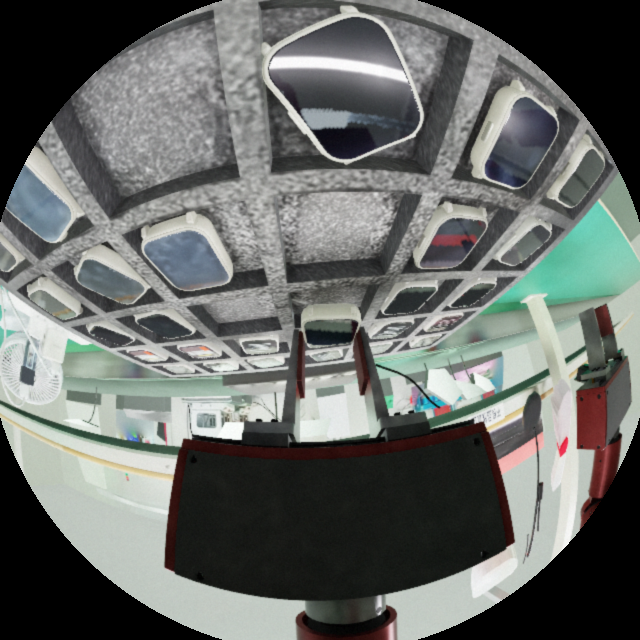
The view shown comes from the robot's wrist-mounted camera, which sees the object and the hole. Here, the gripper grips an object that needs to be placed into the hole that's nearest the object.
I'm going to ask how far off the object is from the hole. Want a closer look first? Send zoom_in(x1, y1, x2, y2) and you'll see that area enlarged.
zoom_in(220, 200, 410, 390)
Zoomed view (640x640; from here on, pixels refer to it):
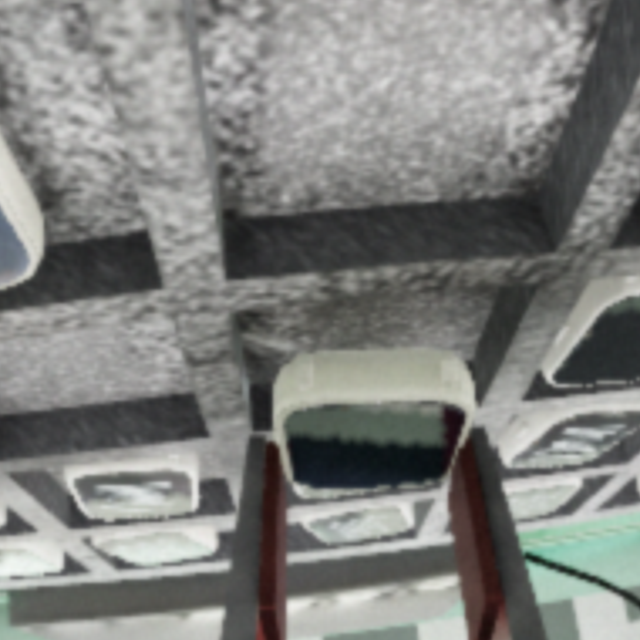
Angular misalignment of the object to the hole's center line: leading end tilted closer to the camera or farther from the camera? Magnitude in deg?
Farther, 3°
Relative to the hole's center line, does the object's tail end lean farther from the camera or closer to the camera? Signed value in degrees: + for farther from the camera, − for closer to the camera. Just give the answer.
-3
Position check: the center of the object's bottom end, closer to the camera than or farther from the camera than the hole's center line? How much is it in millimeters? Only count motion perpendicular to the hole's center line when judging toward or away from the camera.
Closer, 0.9 mm
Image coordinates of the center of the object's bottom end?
(369, 396)
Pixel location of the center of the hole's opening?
(377, 366)
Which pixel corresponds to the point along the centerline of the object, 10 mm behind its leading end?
(372, 440)
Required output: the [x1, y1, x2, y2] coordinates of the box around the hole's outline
[226, 281, 542, 433]
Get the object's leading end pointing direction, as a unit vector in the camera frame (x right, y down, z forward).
[-0.03, -0.90, 0.44]
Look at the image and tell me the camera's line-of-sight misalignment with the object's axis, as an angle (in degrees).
64°
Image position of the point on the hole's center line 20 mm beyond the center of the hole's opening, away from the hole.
(392, 454)
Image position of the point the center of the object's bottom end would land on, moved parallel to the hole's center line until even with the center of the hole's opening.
(364, 367)
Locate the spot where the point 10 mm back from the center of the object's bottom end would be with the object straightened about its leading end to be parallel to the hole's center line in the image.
(377, 441)
